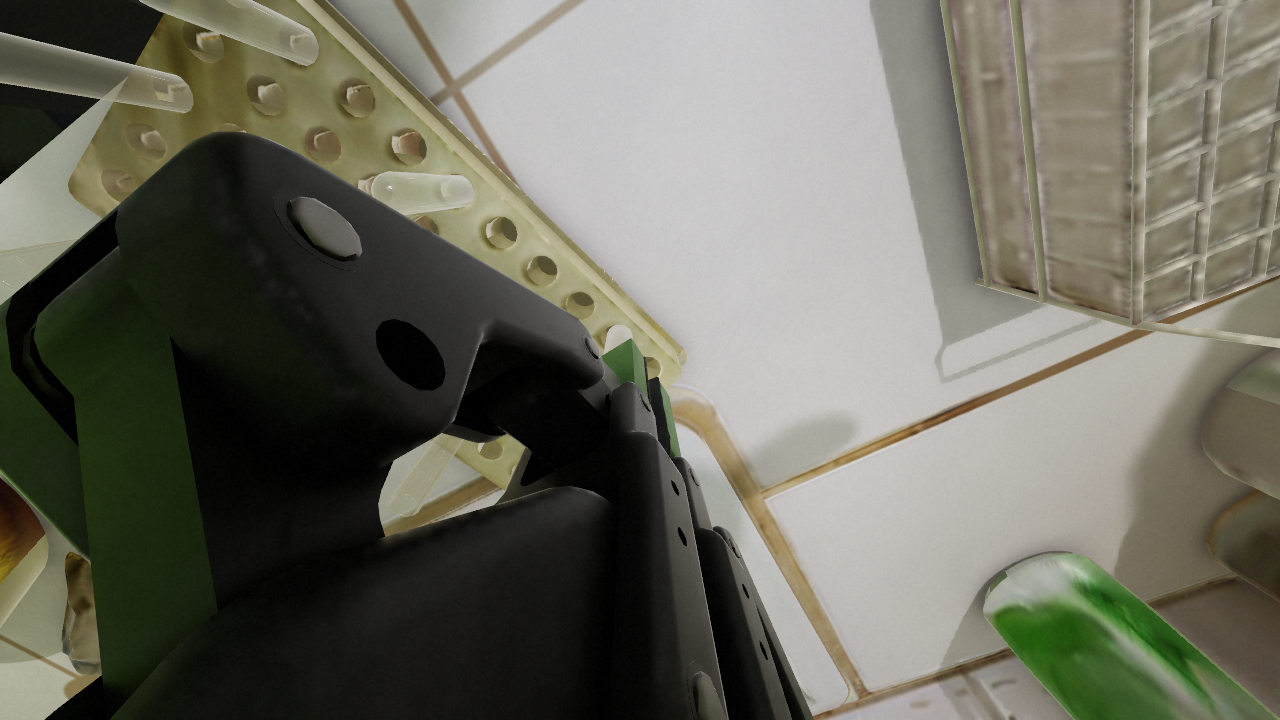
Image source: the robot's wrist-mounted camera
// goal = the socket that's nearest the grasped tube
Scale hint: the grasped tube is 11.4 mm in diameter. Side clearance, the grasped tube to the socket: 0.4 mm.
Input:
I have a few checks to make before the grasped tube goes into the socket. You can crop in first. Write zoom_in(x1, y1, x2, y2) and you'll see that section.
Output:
zoom_in(570, 280, 670, 380)
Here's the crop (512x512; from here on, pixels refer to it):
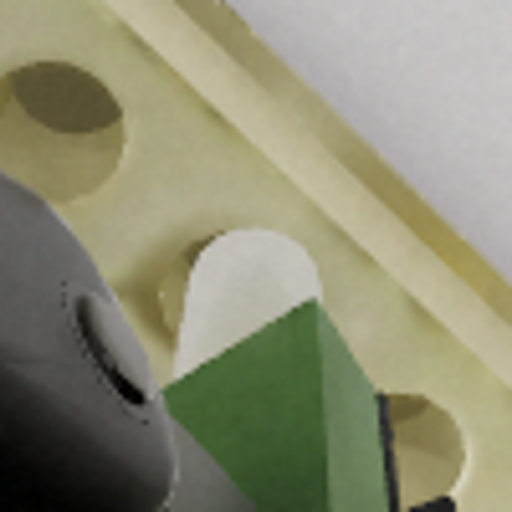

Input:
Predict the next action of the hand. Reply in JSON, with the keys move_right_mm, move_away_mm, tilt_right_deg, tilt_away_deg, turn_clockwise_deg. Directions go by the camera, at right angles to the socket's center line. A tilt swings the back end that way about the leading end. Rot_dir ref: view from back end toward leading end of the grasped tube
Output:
{"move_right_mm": -2.0, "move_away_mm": 1.6, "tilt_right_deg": 1, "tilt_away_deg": 0, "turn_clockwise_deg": 0}
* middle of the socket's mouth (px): (231, 300)
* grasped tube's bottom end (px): (254, 288)
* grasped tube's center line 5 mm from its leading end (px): (253, 309)
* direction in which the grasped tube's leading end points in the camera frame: [-0.02, -0.39, 0.92]
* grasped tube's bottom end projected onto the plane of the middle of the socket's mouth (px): (254, 283)
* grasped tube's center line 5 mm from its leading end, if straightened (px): (254, 309)
